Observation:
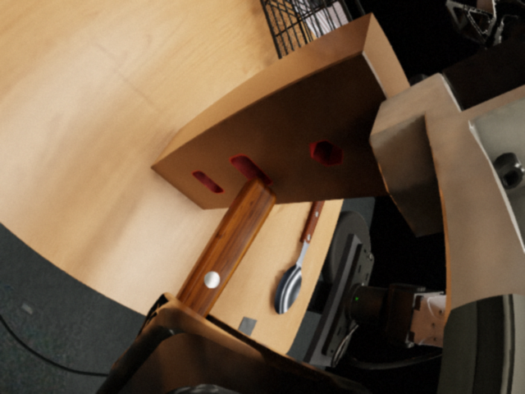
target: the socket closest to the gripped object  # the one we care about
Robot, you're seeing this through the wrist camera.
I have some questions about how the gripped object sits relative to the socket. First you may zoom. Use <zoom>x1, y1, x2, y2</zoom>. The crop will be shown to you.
<zoom>180, 160, 350, 330</zoom>
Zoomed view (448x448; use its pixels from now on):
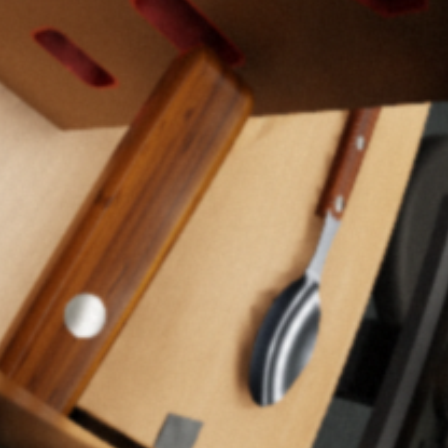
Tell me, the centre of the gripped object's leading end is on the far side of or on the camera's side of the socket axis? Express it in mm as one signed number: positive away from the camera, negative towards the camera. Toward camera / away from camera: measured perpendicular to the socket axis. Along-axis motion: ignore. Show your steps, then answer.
Leading end at [224, 67], socket at [187, 30]
Gap along the axis ≈ 2.5 mm
Pushed straight in, it lands at [229, 57]
Its miss has a component of 4.6 px away from the camera
Scale that way ≈ 2.49 px/mm
Offset = 4.6 / 2.49 = 1.8 mm
Answer: 1.8
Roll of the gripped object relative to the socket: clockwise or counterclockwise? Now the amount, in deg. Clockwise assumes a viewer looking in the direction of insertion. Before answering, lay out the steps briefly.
Across its leading end, its midline runs from [196, 41] to [250, 92]
Matched to the socket, that would run from [200, 39] to [246, 93]
So it's rolled about 10° counterclockwise
Answer: counterclockwise, 10°
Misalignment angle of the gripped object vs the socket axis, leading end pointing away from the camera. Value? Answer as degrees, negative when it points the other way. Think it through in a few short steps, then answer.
If it were straight, the gripped object would be seen about 62° from end-on
It's seen about 58° from end-on
Its rear end leans 62 - 58 = 4° towards the camera, so its leading end points away from the camera
Answer: 4
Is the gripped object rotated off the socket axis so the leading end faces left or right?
right
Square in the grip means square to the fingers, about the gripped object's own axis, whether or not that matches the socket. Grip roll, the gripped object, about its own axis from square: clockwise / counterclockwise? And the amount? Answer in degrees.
clockwise, 1°
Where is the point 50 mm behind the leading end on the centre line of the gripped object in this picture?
[92, 285]
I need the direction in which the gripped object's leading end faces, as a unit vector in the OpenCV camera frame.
[0.45, -0.75, 0.49]
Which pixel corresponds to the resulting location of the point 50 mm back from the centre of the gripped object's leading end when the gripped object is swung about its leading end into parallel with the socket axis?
[109, 298]
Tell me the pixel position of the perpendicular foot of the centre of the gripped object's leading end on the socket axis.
[182, 39]
